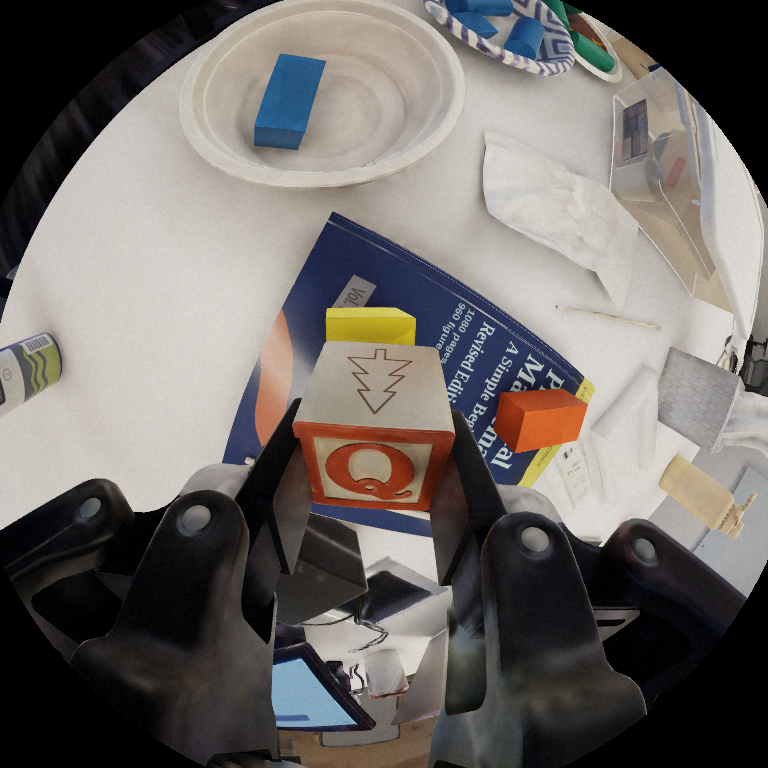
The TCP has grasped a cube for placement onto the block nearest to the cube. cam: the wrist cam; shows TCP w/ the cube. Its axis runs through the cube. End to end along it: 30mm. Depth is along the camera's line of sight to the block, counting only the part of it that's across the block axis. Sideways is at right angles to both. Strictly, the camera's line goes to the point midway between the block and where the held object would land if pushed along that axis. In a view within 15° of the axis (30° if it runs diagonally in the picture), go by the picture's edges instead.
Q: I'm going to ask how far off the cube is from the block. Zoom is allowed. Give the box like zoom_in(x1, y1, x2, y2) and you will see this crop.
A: zoom_in(240, 270, 500, 530)
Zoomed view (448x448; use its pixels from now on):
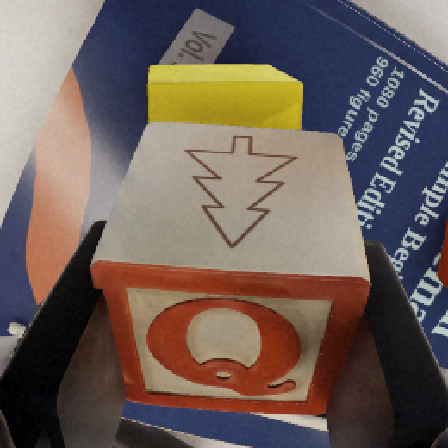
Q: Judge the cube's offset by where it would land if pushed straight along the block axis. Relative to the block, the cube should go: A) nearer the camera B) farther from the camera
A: A
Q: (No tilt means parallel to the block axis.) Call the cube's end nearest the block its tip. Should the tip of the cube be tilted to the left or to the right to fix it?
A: The tip should be tilted to the left.
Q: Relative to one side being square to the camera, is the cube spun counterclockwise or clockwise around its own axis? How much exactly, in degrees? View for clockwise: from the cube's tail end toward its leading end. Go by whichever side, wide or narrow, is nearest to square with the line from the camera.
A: counterclockwise, 1°
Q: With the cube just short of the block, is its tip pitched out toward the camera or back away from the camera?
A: Out toward the camera
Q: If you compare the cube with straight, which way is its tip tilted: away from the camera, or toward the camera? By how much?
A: Toward the camera, 10 degrees
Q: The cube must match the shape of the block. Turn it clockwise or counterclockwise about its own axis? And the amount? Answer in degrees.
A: 0°
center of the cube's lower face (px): [239, 202]
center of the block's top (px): [226, 160]
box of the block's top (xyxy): [146, 81, 304, 236]
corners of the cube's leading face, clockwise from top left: [145, 118], [343, 130], [316, 270], [156, 260]
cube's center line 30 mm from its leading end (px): [227, 353]
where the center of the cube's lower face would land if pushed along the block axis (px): [225, 172]
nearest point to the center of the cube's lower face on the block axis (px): [240, 188]
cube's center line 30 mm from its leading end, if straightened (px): [285, 301]
